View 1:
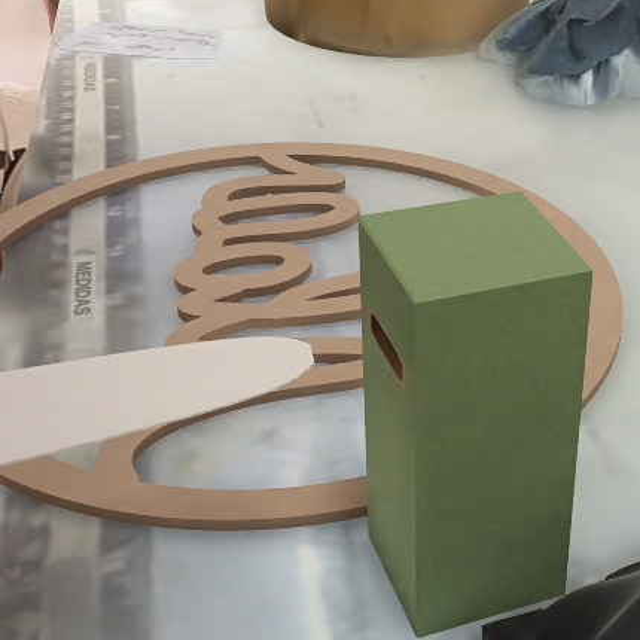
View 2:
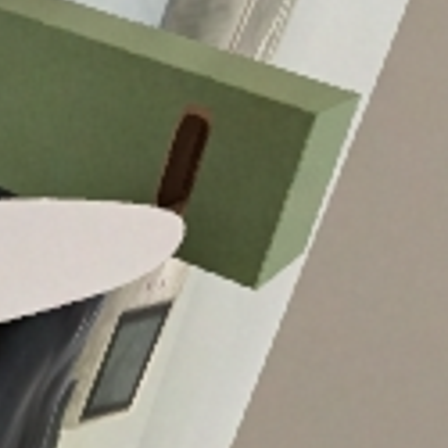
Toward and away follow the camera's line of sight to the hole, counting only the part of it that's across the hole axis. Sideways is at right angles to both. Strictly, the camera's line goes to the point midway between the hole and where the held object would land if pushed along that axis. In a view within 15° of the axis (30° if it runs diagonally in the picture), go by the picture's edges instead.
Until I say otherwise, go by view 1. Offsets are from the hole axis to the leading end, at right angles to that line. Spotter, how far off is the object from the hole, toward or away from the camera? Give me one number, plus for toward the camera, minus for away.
+11 mm
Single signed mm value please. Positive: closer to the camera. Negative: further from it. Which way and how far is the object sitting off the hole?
11
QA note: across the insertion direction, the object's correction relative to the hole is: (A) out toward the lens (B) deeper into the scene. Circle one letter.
B
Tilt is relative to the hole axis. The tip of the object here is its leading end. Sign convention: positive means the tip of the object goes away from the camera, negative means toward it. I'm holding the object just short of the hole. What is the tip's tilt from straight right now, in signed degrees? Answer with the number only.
-8.8
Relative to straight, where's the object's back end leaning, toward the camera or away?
It's leaning away from the camera.
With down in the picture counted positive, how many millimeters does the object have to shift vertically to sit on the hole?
1 mm
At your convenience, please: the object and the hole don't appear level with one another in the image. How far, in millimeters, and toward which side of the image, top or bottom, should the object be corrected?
Toward the bottom, 1 mm
